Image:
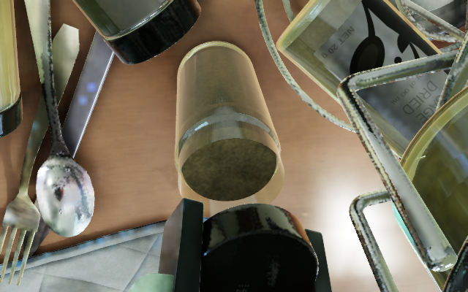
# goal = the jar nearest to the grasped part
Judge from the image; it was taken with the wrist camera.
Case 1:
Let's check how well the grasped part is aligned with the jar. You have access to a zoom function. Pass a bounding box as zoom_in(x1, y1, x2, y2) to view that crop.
zoom_in(130, 32, 390, 292)
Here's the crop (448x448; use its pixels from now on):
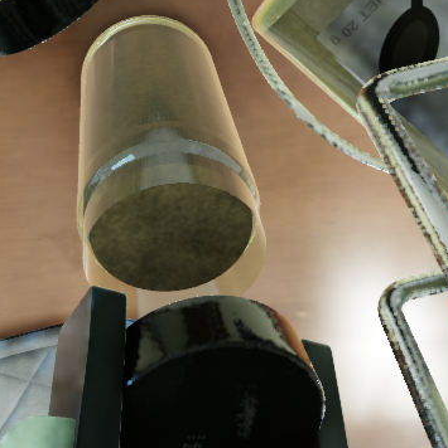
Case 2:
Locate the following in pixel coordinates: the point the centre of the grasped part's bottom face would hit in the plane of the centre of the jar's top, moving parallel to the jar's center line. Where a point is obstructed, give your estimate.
[185, 282]
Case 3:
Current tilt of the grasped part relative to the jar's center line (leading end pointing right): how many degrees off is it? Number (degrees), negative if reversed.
-5
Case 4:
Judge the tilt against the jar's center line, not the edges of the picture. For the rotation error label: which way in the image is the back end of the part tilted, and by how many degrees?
Right, 5°
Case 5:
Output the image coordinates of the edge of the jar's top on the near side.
[160, 164]
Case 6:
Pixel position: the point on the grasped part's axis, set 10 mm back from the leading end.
[211, 416]
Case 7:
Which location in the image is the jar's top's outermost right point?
[253, 219]
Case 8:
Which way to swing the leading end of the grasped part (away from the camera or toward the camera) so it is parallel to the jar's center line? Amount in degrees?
Toward, 6 degrees
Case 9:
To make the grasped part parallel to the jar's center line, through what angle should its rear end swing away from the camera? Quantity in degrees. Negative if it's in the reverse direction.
6
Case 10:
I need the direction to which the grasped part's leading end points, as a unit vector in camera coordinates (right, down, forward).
[-0.18, -0.49, 0.85]
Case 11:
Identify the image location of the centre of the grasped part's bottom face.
[200, 379]
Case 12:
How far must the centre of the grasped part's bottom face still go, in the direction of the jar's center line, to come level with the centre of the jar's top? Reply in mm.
28.9 mm
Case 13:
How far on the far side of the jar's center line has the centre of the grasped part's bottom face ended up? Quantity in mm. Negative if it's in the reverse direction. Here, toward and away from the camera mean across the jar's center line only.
16.3
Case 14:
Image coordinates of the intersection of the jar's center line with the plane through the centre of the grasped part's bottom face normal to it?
[186, 326]
